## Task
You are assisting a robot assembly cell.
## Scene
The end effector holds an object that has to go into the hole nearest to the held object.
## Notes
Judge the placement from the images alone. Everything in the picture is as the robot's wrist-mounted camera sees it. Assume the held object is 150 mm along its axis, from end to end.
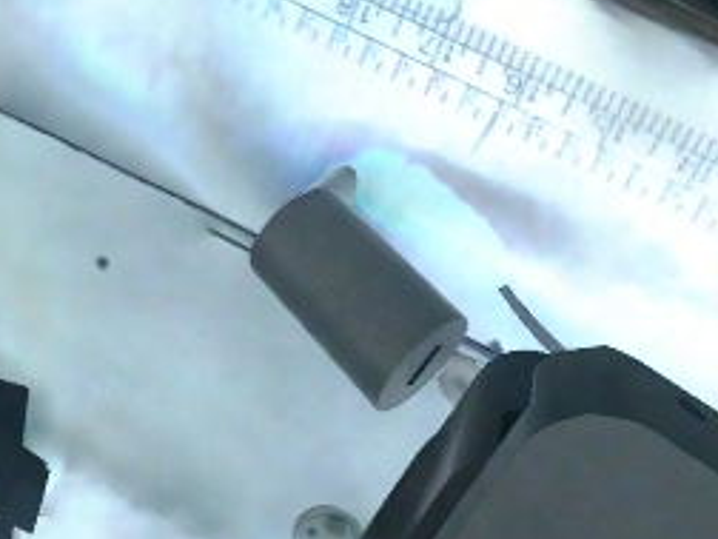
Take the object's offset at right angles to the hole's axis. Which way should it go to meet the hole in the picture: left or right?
Left
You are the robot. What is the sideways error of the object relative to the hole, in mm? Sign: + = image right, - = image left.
+3.6 mm
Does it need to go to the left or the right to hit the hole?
left
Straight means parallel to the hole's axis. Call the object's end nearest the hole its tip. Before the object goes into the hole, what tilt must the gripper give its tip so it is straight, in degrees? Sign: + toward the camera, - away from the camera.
+6.3°
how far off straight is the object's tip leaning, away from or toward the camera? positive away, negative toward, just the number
+6.3°
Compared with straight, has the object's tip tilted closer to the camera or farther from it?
Farther from the camera.
